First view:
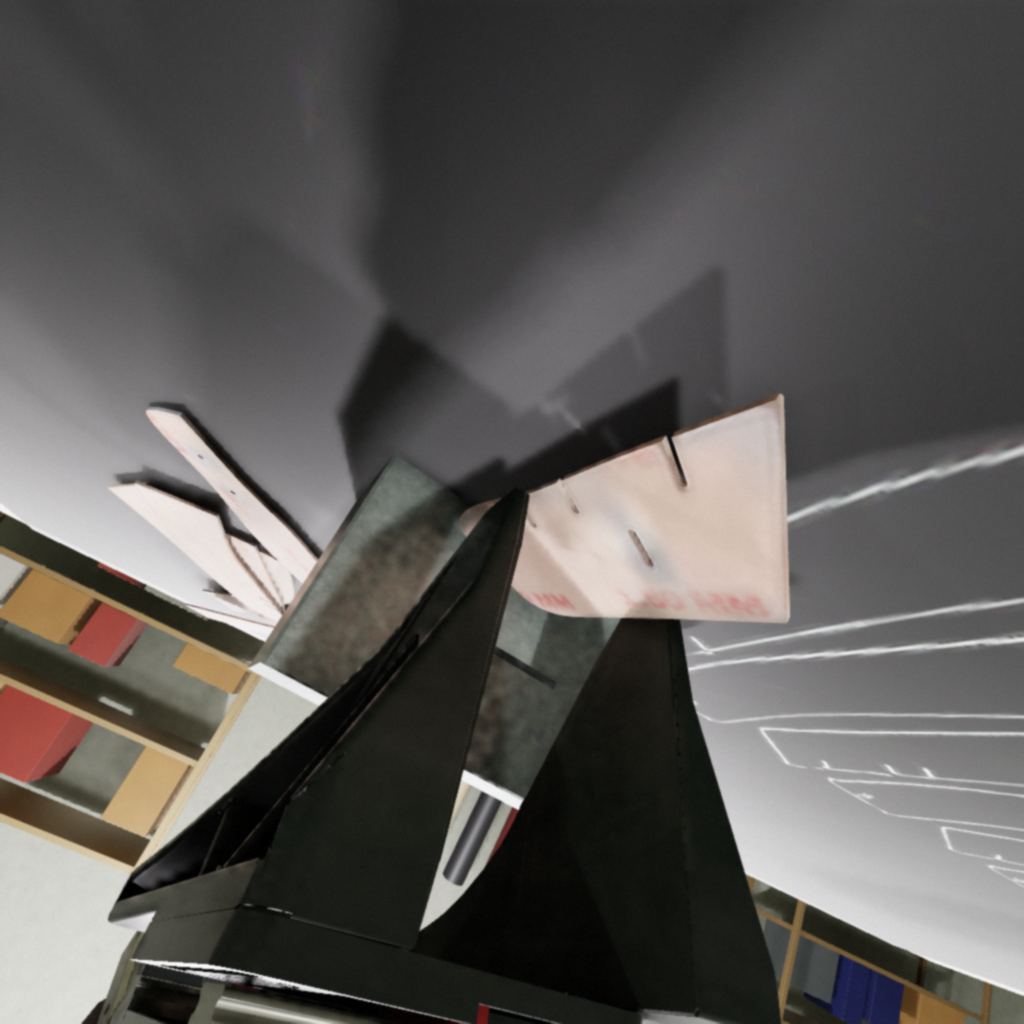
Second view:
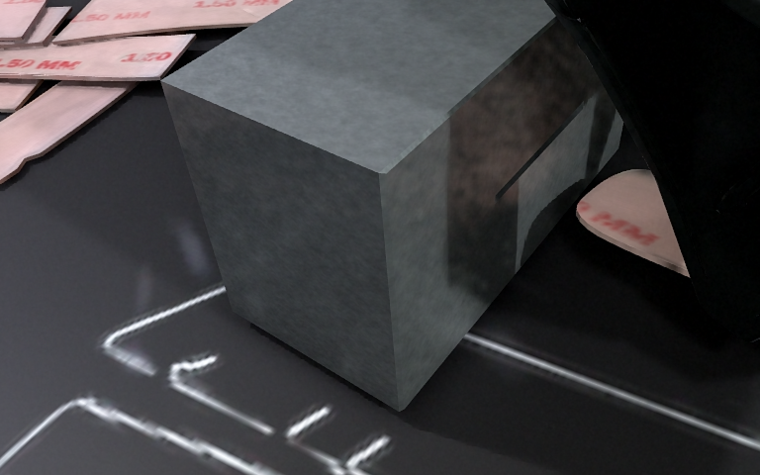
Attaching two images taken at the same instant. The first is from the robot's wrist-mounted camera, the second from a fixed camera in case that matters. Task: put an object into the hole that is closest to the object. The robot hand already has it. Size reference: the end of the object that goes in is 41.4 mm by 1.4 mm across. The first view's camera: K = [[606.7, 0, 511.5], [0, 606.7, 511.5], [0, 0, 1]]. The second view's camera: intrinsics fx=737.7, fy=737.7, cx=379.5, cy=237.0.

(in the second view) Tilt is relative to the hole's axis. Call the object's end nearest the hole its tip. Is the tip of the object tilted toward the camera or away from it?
away

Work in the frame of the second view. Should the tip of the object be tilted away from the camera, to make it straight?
No

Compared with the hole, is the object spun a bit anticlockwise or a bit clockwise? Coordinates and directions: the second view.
clockwise

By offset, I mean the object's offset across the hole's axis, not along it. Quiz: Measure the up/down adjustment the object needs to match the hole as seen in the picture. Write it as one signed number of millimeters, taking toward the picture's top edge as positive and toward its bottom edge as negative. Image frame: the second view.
+4.8 mm

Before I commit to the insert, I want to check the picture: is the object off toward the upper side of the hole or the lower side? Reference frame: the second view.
It's off toward the lower side in the picture.

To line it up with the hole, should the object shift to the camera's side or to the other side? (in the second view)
the camera's side
